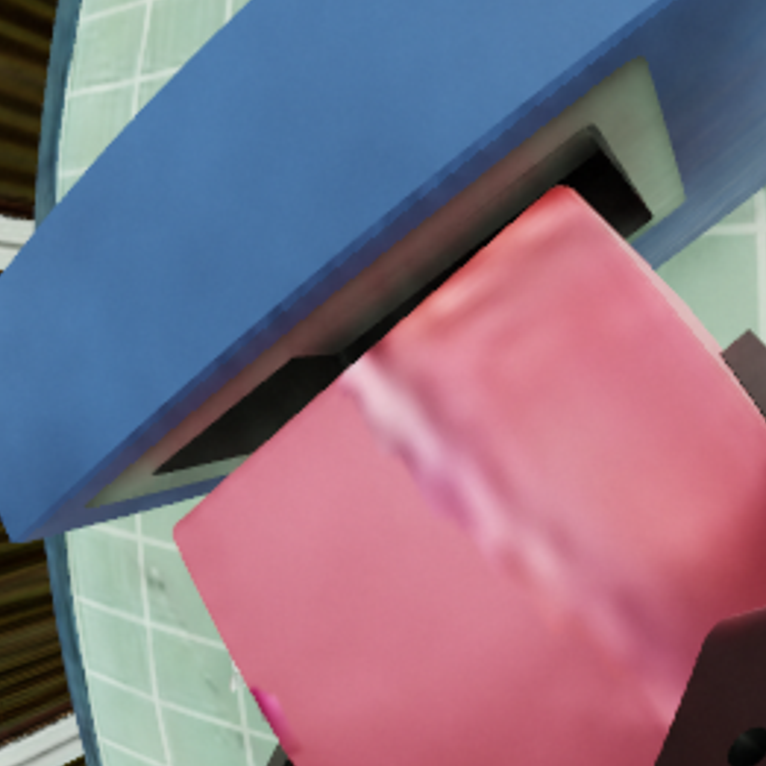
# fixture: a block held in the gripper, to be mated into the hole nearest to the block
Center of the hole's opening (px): (446, 326)
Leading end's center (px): (459, 396)
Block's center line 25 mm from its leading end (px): (548, 526)
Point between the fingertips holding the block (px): (567, 550)
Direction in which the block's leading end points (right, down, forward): [-0.55, -0.72, 0.42]
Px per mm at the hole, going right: 6.4
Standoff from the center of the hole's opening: 9.9 mm
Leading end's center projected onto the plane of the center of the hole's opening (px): (426, 345)
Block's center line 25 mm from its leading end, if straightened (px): (548, 527)

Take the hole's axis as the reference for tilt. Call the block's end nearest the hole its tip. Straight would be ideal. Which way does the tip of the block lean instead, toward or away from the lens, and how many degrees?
Away from the lens, 11°

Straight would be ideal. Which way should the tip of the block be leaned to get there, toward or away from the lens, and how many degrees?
Toward the lens, 11°

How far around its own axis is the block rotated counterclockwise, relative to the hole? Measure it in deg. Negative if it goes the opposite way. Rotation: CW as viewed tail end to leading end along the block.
0

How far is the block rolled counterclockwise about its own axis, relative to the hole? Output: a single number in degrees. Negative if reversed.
0

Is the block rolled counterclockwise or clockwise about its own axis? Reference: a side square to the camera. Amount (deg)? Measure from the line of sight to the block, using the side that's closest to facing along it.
20° counterclockwise
